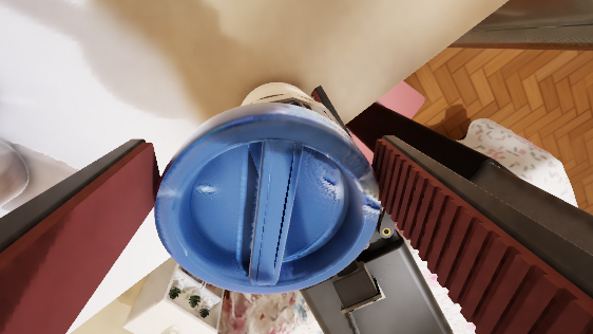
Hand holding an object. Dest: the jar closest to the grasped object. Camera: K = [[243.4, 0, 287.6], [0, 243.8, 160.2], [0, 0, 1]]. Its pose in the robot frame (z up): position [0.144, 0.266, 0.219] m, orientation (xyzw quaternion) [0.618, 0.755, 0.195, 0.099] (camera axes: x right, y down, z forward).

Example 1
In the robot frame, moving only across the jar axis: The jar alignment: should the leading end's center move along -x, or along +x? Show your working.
Move right ≈ 9.9 mm, along [-0.31, 0.95, 0.00]
Move farther from the camera ≈ 1.8 mm, along [0.95, 0.31, 0.00]
x: 9.9 × -0.31 + 1.8 × 0.95 = -1.4 mm
Answer: -x
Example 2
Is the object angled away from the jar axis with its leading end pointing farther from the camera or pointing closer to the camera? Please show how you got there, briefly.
Leading end at [271, 198]
10 mm back along its center line: [272, 212]
If it were straight, that would be at [272, 211]
The difference has a component of 1.2 px farther from the camera
At about 1.99 px/mm, that's 1.2 / 1.99 = 0.6 mm
Its back end leans asin(0.6 / 10) = 3° that way, so its leading end points closer to the camera
Answer: Closer
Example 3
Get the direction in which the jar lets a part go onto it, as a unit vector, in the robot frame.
[0.00, 0.00, -1.00]
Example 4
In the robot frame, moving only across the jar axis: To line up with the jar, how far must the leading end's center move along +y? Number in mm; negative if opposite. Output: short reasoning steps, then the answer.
Move right ≈ 9.9 mm, along [-0.31, 0.95, 0.00]
Move farther from the camera ≈ 1.8 mm, along [0.95, 0.31, 0.00]
y: 9.9 × 0.95 + 1.8 × 0.31 = 10.0 mm
Answer: 10.0
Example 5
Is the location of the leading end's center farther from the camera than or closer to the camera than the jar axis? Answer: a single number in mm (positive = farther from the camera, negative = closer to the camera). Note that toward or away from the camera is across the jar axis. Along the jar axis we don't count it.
-1.8
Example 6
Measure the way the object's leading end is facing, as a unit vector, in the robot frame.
[-0.06, -0.01, -1.00]
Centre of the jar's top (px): [286, 165]
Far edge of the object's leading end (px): [281, 263]
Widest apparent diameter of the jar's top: 132 px
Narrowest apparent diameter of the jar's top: 118 px
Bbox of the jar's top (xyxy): [219, 99, 351, 218]
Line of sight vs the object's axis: 37°
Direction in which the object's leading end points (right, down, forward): [-0.09, -0.47, 0.88]
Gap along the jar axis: 34.9 mm
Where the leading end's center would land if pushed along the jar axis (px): [269, 164]
